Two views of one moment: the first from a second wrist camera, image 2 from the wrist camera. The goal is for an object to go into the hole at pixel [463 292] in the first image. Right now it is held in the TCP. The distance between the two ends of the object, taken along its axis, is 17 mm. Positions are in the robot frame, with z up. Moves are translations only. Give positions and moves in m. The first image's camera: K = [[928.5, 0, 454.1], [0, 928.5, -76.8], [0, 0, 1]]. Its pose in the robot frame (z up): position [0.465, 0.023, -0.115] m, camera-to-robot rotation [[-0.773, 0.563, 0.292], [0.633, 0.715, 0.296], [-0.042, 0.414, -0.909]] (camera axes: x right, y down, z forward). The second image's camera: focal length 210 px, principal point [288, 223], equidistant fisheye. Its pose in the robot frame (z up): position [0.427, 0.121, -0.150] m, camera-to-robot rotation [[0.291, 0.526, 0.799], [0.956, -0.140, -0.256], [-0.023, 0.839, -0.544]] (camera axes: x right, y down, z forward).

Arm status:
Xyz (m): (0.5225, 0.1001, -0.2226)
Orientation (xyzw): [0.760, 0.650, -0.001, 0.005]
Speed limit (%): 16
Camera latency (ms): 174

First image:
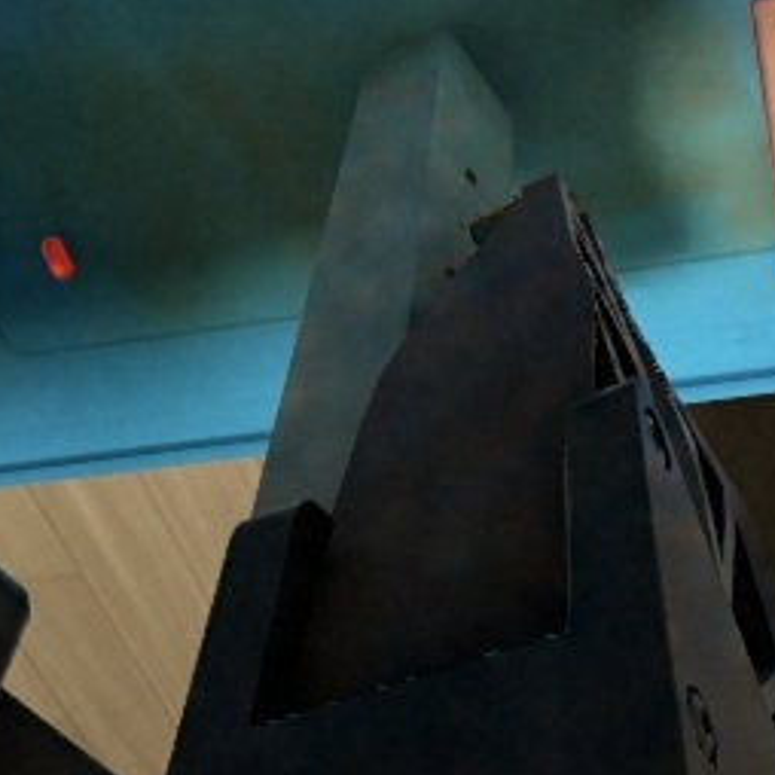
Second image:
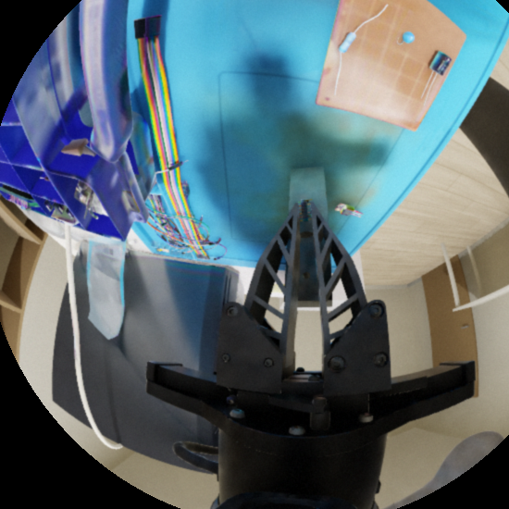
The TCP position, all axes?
(0.5225, 0.1001, -0.2226)
